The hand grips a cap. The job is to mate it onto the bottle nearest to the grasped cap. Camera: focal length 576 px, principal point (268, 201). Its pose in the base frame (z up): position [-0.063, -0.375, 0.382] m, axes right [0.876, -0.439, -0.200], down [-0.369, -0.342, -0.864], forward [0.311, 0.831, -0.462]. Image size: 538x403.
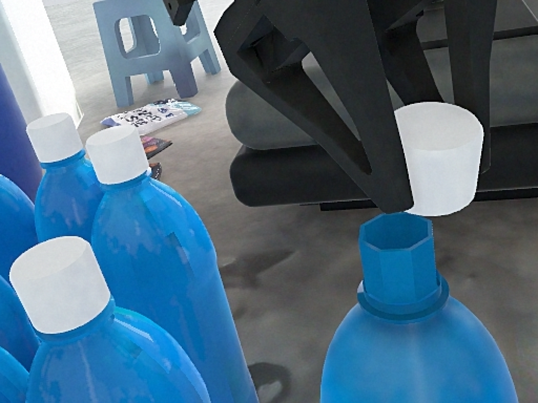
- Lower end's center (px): (427, 186)
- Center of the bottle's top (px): (395, 231)
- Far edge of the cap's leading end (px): (424, 159)
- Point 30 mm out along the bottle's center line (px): (385, 148)
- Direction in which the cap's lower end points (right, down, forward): [0.11, 0.77, 0.62]
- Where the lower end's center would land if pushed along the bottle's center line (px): (429, 210)
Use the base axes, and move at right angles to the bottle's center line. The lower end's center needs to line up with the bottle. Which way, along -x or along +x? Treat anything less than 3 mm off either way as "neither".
-x
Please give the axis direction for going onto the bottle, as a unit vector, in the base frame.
[0.00, 0.00, -1.00]
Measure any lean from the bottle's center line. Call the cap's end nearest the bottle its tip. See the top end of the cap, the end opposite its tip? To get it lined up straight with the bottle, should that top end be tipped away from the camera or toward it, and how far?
Away from the camera, 10 degrees.
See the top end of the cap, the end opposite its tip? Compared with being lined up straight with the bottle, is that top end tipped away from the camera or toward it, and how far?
Toward the camera, 10 degrees.
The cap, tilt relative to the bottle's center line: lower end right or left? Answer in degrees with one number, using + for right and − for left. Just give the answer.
-6
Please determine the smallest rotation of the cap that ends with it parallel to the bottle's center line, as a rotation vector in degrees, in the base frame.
[-12, 0, 0]
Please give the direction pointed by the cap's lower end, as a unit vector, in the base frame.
[0.01, 0.20, -0.98]
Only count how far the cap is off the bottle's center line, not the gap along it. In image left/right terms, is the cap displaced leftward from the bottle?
No
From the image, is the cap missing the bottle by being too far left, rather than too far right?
No
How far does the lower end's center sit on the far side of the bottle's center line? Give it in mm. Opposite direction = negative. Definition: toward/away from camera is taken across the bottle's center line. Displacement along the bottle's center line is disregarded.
+11
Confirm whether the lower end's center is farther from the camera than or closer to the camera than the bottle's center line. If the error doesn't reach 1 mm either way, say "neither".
Farther
